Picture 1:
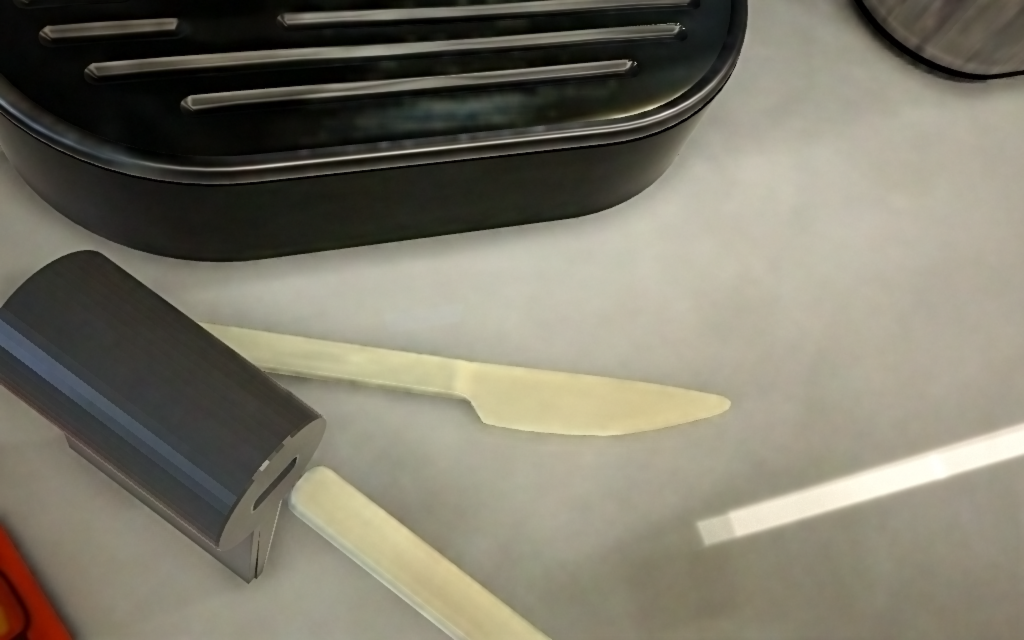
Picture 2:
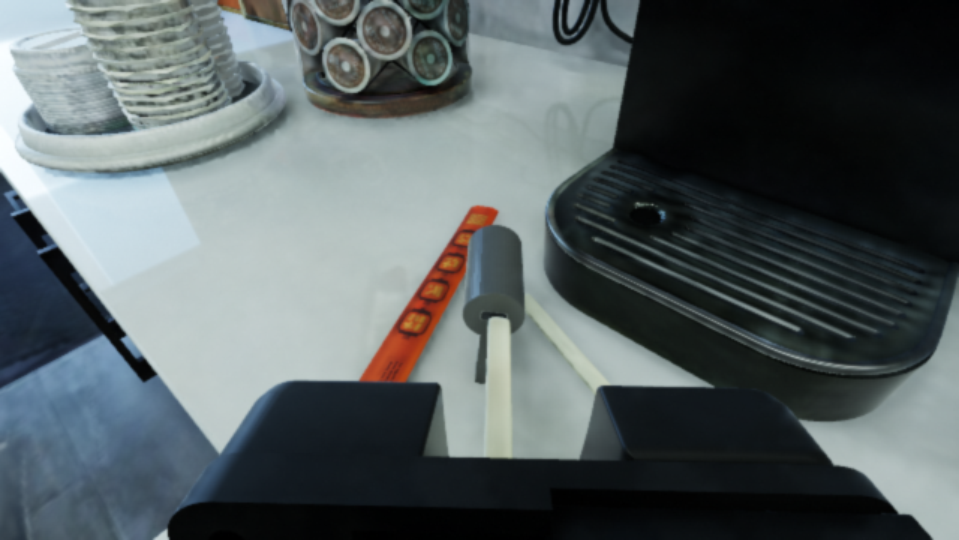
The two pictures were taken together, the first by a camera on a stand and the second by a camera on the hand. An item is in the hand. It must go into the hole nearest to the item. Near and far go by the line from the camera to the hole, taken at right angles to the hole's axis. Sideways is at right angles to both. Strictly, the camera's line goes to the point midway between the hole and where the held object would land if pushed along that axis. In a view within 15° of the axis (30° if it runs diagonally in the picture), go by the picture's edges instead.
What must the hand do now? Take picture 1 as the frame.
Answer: Swing the item's back end 6° nearer to the camera, pivoting on its leading end. Shift the item 2.7 mm toward the bottom of the picture and 1.7 mm further from the camera. Then slide it straight in.
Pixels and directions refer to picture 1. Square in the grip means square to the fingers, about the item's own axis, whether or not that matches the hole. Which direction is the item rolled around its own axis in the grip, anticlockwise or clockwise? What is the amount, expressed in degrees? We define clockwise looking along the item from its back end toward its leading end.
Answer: 8° clockwise
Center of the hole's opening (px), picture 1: (275, 483)
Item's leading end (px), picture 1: (299, 480)
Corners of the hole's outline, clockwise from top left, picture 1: (297, 454), (295, 466), (252, 513), (253, 501)
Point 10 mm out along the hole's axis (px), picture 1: (322, 518)
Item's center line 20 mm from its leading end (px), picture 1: (393, 554)
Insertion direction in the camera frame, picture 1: [-0.82, -0.57, 0.10]
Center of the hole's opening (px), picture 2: (493, 316)
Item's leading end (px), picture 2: (499, 318)
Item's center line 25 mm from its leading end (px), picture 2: (498, 369)
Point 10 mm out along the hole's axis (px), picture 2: (493, 333)
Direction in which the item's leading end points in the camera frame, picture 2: [0.03, -0.72, 0.69]
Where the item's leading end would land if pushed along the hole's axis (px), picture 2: (499, 313)
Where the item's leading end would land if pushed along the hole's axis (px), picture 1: (284, 469)
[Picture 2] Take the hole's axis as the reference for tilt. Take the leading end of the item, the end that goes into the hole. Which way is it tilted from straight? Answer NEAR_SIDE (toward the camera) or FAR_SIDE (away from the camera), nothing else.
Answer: NEAR_SIDE
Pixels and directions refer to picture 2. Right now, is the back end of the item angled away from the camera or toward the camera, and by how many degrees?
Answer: Away from the camera, 6 degrees
